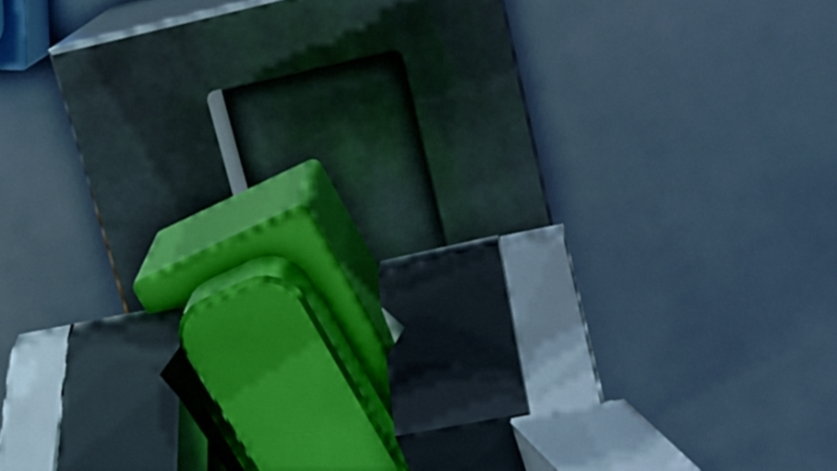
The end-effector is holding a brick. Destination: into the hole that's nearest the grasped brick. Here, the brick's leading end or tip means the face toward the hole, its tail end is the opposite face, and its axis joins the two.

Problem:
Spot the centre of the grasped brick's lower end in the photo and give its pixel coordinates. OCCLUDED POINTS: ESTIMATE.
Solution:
(321, 346)
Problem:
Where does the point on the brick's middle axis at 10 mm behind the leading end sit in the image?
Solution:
(310, 405)
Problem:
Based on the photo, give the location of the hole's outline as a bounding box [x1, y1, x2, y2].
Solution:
[205, 47, 477, 408]
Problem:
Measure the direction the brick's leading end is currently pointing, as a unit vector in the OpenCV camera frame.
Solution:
[0.11, -0.33, 0.94]
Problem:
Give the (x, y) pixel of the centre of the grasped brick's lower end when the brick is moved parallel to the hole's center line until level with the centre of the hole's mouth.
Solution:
(339, 251)
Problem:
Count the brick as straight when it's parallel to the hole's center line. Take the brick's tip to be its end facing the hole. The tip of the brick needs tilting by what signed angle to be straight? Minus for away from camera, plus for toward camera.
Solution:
-5°
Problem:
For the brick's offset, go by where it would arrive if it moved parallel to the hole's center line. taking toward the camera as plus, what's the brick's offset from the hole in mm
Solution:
-1.9 mm
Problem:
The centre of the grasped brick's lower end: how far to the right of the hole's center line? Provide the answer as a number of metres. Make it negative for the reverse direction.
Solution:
-0.0001
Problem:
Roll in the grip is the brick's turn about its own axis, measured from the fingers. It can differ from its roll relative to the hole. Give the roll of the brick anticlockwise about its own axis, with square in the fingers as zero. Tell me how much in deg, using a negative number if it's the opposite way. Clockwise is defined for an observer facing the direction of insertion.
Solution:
+13
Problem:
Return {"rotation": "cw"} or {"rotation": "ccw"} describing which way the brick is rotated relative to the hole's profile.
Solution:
{"rotation": "ccw"}
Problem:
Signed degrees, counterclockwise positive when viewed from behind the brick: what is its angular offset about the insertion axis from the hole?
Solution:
+14
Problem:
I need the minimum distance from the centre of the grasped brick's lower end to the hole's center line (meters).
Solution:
0.0019
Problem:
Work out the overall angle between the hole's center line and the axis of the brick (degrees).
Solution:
5
